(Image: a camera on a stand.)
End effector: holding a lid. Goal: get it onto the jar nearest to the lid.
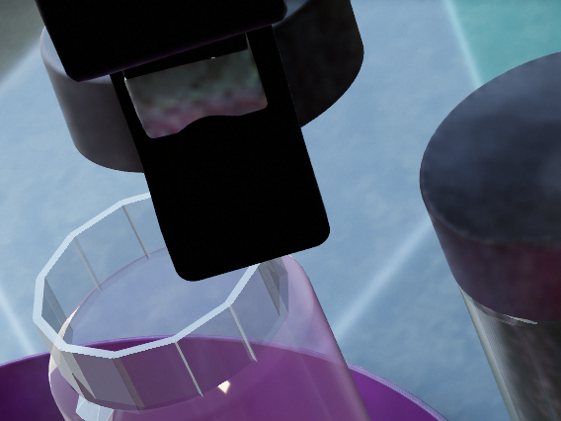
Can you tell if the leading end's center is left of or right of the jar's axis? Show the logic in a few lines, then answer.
Leading end at [216, 90], jar at [147, 268]
Gap along the axis ≈ 24.9 mm
Pushed straight on, it lands at [274, 220]
Its miss has a component of 134.6 px right
Scale that way ≈ 6.83 px/mm
Offset = 134.6 / 6.83 = 19.7 mm
Final answer: Right

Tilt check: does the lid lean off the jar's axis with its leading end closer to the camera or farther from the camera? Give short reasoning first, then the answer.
If it were straight, the lid would be seen about 56° from end-on
It's seen about 64° from end-on
Its upper end leans 64 - 56 = 8° farther from the camera, so its leading end points closer to the camera
Final answer: Closer

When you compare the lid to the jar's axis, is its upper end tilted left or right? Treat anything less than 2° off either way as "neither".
Right

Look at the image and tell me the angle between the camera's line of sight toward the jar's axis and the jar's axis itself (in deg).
53°

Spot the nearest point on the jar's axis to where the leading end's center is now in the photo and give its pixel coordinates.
[85, 141]

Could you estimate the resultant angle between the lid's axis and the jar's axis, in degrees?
9°
